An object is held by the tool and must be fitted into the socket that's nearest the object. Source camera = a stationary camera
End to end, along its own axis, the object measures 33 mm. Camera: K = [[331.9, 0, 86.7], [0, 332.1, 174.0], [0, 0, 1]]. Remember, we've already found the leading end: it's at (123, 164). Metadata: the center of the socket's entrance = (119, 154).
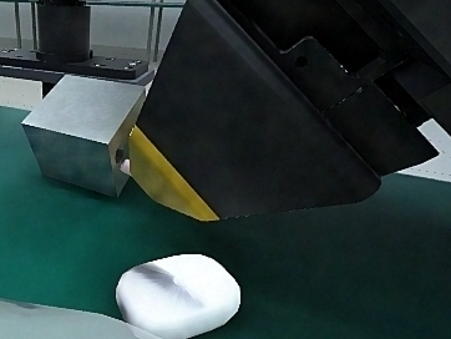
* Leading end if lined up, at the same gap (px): (126, 155)
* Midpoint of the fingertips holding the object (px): (144, 178)
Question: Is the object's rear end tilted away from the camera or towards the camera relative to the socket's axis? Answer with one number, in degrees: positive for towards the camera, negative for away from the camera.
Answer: -6.4
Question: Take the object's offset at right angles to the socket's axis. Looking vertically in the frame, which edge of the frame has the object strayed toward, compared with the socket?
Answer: The bottom edge
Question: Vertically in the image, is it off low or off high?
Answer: Low
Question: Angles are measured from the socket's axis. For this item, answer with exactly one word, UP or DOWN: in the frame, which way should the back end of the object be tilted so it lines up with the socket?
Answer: UP
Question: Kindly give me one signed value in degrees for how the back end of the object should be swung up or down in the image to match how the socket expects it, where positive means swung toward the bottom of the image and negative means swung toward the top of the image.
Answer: -13.4°
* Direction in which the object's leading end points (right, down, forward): [-0.83, -0.48, 0.31]
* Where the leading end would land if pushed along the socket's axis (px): (115, 162)
